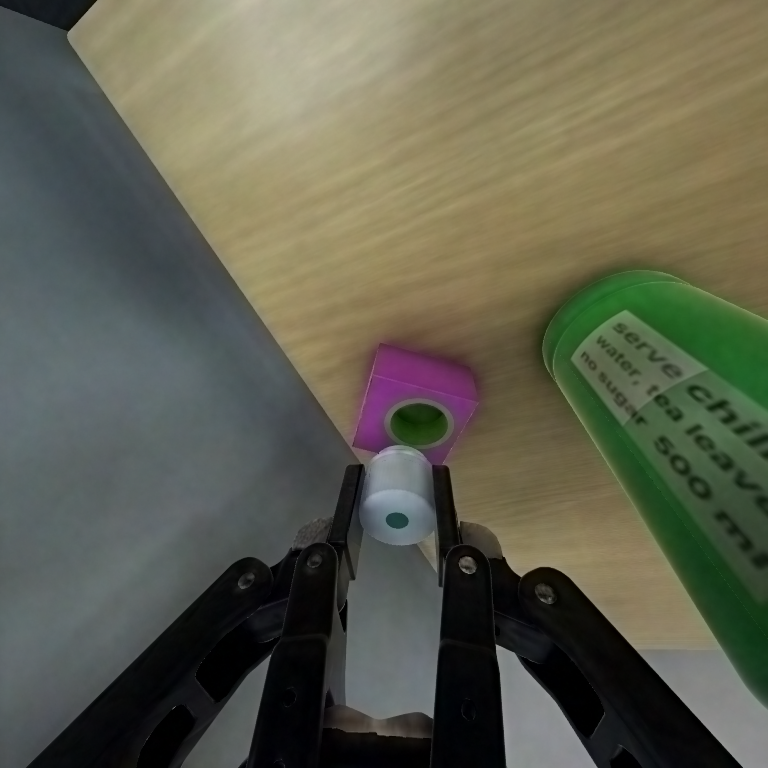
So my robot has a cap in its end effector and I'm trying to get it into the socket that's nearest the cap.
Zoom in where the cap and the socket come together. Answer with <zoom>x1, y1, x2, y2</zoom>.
<zoom>250, 320, 510, 580</zoom>
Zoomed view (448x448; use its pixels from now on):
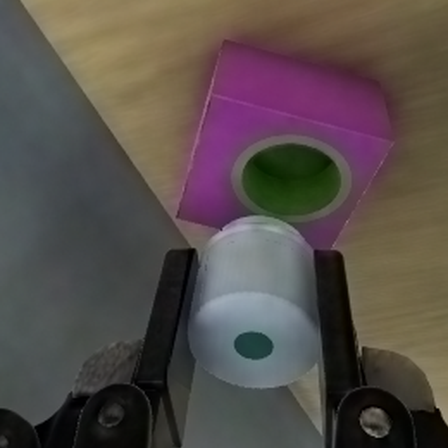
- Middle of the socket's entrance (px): (290, 181)
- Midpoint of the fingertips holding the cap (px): (257, 274)
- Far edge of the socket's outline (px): (288, 215)
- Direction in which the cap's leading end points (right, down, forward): [0.10, -0.45, 0.89]
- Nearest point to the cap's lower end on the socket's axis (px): (290, 265)
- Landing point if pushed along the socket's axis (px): (265, 170)
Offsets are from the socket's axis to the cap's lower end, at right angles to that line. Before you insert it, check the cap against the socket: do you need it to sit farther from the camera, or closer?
Farther
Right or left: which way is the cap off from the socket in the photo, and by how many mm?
Left, 8 mm
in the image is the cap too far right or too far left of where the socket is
too far left
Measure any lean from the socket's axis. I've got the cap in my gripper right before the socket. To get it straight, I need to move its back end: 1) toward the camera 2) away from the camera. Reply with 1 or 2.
2
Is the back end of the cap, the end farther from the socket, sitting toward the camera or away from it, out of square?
Toward the camera
